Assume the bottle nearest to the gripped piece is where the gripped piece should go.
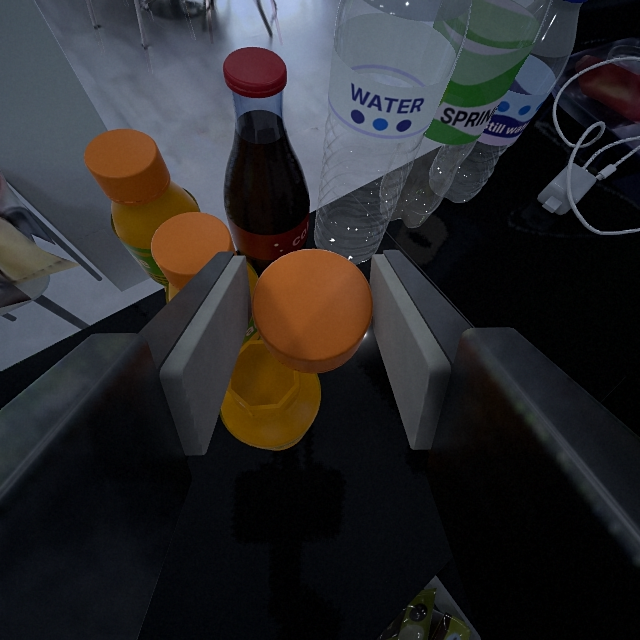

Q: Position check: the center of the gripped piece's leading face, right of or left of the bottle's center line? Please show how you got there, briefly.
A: Leading end at (312, 321), bottle at (263, 373)
Gap along the axis ≈ 21.9 mm
Pushed straight on, it lands at (309, 344)
Its miss has a component of 47.2 px right
Scale that way ≈ 2.75 px/mm
Offset = 47.2 / 2.75 = 17.2 mm
=> right
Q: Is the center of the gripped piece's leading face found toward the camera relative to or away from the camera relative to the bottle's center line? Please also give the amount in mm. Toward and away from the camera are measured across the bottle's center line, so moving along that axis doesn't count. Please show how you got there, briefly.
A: Leading end at (312, 321), bottle at (263, 373)
Gap along the axis ≈ 21.9 mm
Pushed straight on, it lands at (309, 344)
Its miss has a component of 26.2 px away from the camera
Scale that way ≈ 2.64 px/mm
Offset = 26.2 / 2.64 = 9.9 mm
=> 9.9 mm away
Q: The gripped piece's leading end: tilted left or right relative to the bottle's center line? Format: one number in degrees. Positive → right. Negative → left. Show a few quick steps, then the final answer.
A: Leading end at (312, 321)
10 mm back along its center line: (312, 310)
If it were straight, that would be at (314, 308)
The difference has a component of 2.4 px left
At about 3.52 px/mm, that's 2.4 / 3.52 = 0.7 mm
Its top leans asin(0.7 / 10) = 4° that way, so its leading end points right
=> +4
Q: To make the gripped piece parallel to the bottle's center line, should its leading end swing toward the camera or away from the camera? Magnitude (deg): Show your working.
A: Leading end at (312, 321)
10 mm back along its center line: (312, 310)
If it were straight, that would be at (314, 308)
The difference has a component of 2.4 px toward the camera
At about 3.22 px/mm, that's 2.4 / 3.22 = 0.7 mm
Its top leans asin(0.7 / 10) = 4° that way, so its leading end points away from the camera
=> 4° toward
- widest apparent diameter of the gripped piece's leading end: 104 px
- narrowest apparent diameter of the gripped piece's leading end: 98 px
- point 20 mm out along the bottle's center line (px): (257, 357)
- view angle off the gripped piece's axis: 18°
